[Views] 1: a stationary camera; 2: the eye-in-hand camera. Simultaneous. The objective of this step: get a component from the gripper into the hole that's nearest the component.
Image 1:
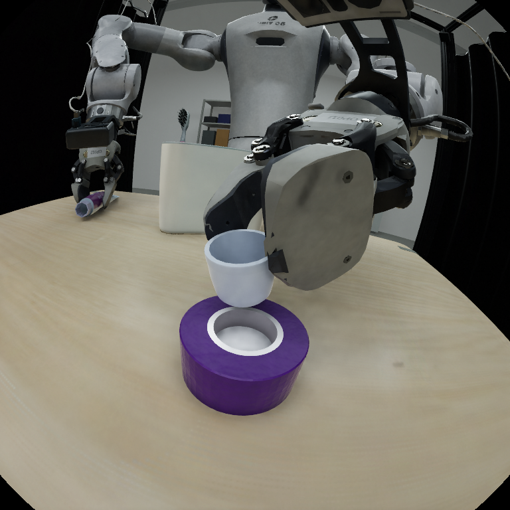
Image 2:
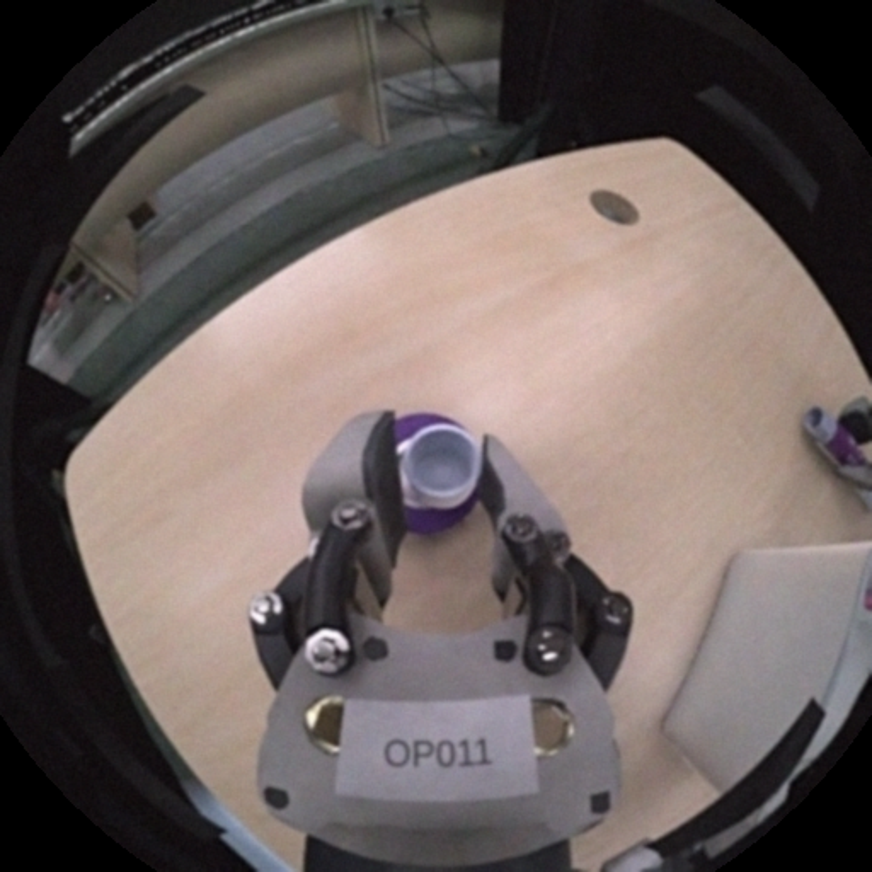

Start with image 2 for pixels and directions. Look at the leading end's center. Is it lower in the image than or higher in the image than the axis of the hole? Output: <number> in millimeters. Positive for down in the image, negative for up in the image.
5.7
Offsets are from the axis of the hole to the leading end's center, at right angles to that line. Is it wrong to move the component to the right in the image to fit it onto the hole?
Yes
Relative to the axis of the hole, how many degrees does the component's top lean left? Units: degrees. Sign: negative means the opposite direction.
0
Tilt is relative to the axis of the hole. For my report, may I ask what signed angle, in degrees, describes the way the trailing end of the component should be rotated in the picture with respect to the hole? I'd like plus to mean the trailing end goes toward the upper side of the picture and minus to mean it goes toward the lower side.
-15°
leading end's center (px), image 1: (243, 289)
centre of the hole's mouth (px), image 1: (245, 328)
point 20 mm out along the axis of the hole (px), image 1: (252, 289)
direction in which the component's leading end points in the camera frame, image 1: [0.02, 0.84, 0.54]
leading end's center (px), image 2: (443, 480)
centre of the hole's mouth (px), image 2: (422, 472)
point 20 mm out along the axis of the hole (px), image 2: (419, 465)
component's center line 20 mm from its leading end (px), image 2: (442, 461)
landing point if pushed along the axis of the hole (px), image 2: (443, 484)
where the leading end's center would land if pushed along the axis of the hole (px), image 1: (240, 313)
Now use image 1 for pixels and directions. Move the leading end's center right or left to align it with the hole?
right
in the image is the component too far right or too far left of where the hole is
too far left
